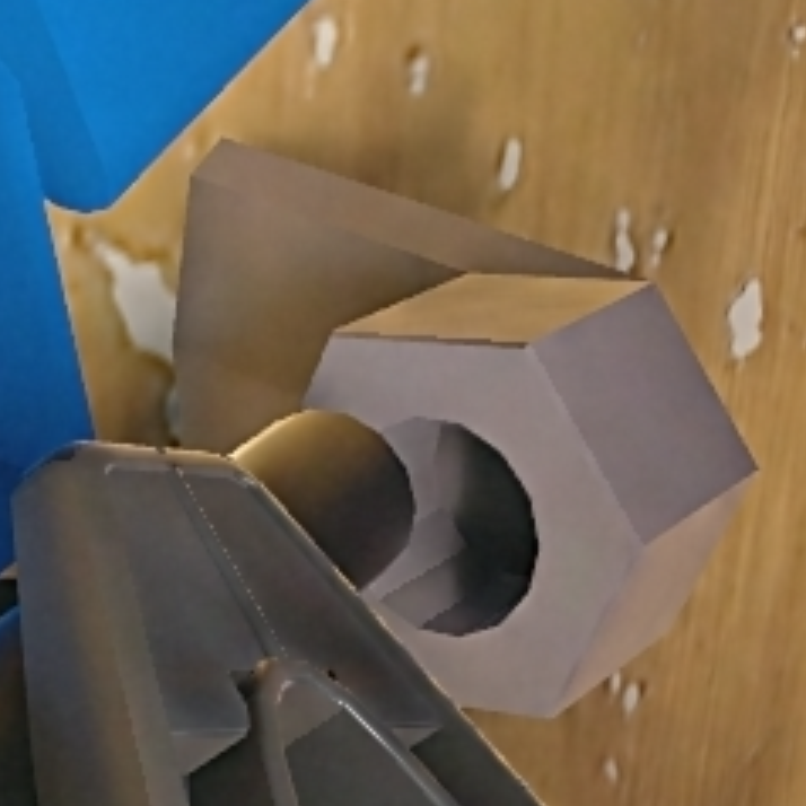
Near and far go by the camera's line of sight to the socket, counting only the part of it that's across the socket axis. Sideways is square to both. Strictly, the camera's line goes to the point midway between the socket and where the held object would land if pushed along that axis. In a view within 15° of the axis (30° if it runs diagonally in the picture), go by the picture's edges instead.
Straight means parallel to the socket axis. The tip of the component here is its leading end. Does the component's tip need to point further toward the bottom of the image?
Yes
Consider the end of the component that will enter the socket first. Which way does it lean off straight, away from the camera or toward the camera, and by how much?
Away from the camera, 6°
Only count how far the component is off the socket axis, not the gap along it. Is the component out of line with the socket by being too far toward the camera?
Yes
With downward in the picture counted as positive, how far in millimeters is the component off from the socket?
-5.0 mm
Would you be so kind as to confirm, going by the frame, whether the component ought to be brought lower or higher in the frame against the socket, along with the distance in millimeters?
Lower, 5.0 mm
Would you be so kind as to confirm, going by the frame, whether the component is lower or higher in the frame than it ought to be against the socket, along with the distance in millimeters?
Higher, 5.0 mm
